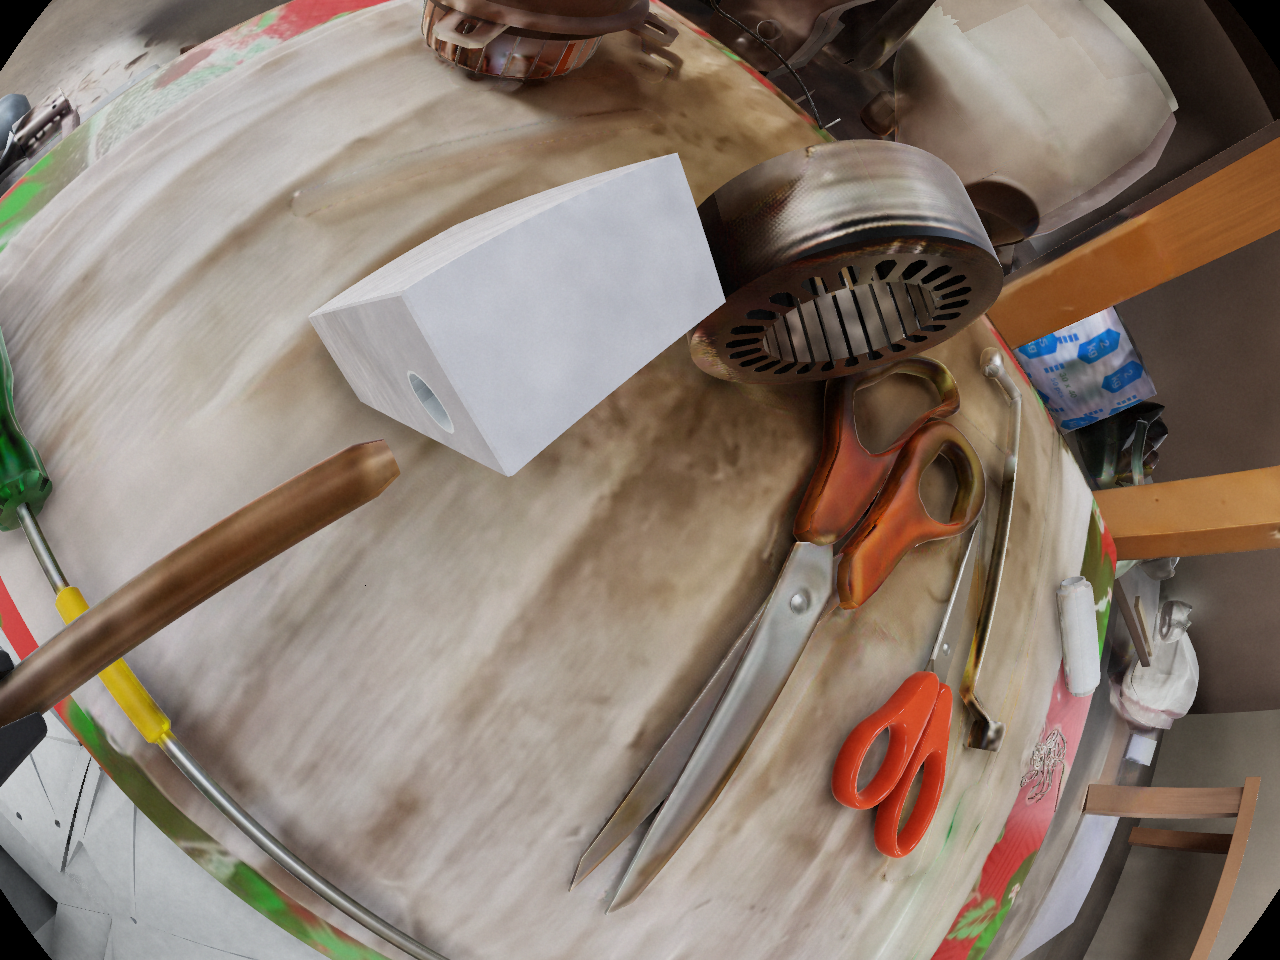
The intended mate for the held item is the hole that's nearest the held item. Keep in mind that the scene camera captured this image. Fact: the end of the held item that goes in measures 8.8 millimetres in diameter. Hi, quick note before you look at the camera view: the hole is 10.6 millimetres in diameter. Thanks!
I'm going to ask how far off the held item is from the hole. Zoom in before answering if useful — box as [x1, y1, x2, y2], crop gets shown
[200, 320, 580, 700]
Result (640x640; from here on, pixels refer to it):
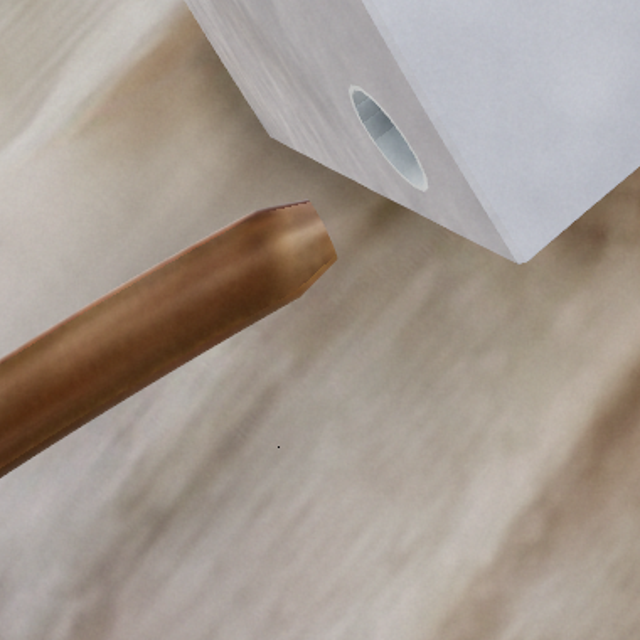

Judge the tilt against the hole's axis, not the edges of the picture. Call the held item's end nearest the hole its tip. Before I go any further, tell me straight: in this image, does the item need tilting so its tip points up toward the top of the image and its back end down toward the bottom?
Yes

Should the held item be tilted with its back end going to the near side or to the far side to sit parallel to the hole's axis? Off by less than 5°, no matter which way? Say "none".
none

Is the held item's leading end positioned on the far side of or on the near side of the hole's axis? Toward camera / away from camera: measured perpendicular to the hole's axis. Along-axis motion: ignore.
far side

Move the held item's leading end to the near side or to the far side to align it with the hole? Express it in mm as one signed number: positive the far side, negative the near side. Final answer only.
-3

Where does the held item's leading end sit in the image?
(322, 230)

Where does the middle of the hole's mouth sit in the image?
(387, 138)

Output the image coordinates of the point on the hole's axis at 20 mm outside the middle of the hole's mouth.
(213, 281)

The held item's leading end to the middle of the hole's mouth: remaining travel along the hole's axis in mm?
9 mm

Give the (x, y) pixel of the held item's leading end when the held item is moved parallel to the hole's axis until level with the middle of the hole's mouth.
(399, 167)

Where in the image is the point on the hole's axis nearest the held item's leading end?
(306, 203)
